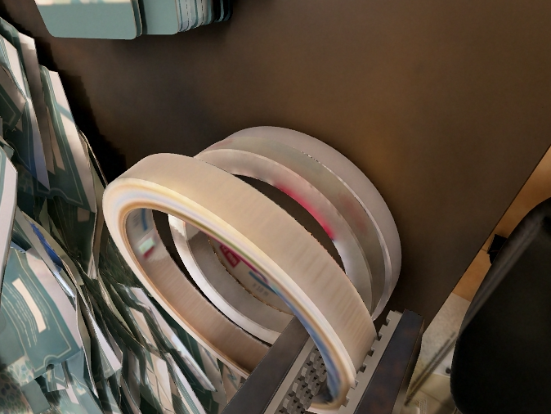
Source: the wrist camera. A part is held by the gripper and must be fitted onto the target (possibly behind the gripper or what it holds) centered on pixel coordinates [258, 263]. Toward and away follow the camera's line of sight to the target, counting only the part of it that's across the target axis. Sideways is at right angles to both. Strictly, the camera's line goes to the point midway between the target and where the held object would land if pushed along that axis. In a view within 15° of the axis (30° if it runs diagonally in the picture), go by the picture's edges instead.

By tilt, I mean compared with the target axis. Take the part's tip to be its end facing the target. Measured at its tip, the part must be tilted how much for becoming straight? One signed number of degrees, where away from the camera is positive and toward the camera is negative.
+11°
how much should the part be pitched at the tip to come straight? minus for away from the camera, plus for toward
-11°
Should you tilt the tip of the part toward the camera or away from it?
away
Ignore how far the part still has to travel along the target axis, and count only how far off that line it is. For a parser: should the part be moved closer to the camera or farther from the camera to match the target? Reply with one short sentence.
It should be moved farther from the camera.
